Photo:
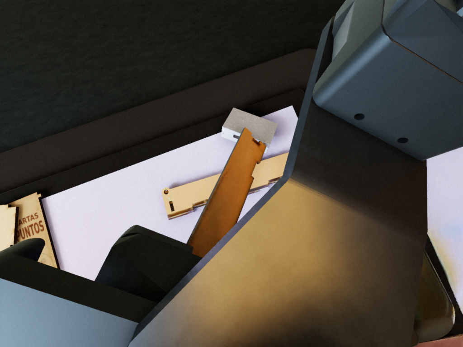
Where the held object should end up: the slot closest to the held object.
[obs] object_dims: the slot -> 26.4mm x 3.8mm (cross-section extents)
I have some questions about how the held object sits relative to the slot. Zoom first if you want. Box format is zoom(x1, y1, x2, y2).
zoom(170, 90, 310, 230)
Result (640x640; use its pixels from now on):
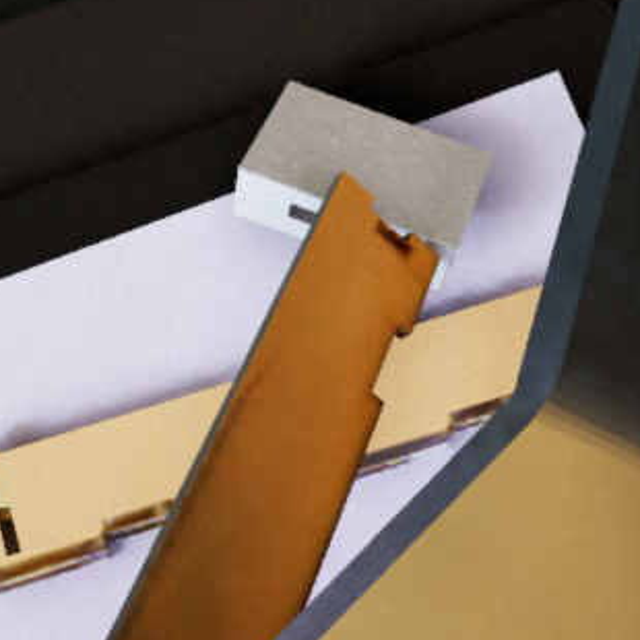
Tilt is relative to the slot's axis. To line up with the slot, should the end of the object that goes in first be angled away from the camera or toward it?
away
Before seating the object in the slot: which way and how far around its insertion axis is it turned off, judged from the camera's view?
clockwise 29°
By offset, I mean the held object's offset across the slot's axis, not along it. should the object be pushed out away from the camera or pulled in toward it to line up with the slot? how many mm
pushed out away from the camera, 11 mm
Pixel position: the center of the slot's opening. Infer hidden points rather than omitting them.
[350, 232]
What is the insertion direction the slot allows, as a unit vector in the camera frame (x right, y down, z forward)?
[0.35, -0.74, 0.57]
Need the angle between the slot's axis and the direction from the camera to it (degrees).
46°
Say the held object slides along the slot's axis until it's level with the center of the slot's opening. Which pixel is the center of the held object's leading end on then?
[392, 208]
